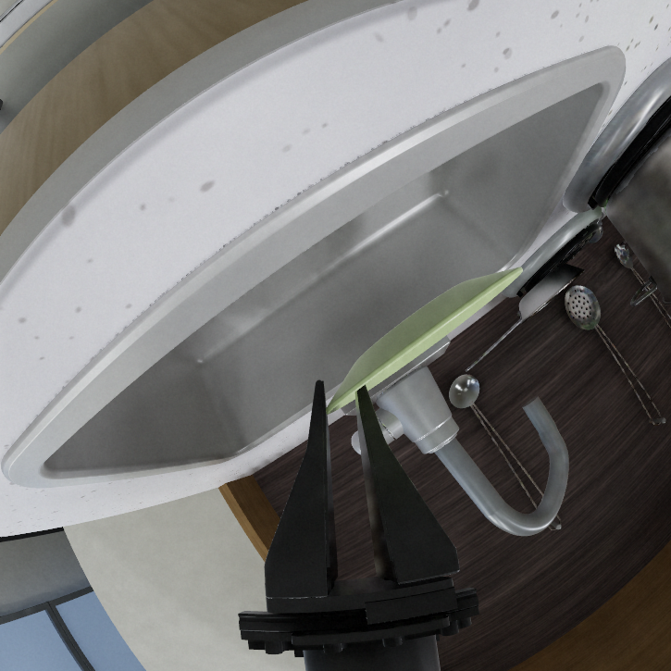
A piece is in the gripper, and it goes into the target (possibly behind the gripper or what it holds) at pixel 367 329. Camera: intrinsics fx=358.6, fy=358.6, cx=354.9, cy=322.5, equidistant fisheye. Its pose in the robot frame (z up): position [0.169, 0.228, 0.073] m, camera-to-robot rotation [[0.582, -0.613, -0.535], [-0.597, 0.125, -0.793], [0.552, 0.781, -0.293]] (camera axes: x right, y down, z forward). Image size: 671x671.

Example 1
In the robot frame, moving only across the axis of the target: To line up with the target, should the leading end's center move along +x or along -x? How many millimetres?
-x, 9 mm
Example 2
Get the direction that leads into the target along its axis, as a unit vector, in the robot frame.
[0.00, 0.00, -1.00]
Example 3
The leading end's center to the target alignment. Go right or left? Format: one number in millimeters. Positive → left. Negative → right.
+16
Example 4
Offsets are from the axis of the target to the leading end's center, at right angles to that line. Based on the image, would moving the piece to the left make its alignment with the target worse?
No
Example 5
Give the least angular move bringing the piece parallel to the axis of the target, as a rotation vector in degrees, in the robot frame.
[-5, 3, 0]
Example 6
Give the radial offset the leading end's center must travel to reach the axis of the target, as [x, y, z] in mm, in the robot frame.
[-9.0, 16.2, 0.0]
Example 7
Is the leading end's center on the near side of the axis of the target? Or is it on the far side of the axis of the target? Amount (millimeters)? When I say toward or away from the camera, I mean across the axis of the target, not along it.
far side, 10 mm
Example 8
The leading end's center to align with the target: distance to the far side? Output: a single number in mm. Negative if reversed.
-10
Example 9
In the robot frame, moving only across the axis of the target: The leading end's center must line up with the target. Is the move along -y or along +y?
+y
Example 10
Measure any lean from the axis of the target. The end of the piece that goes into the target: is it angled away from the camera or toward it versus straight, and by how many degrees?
Toward the camera, 5°
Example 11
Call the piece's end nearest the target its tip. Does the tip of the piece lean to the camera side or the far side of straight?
It leans to the camera side, by 5°.
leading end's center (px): (412, 325)
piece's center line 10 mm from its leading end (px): (426, 344)
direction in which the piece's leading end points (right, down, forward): [-0.57, -0.80, 0.20]
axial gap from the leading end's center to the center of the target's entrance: 7 mm
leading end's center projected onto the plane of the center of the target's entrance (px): (402, 311)
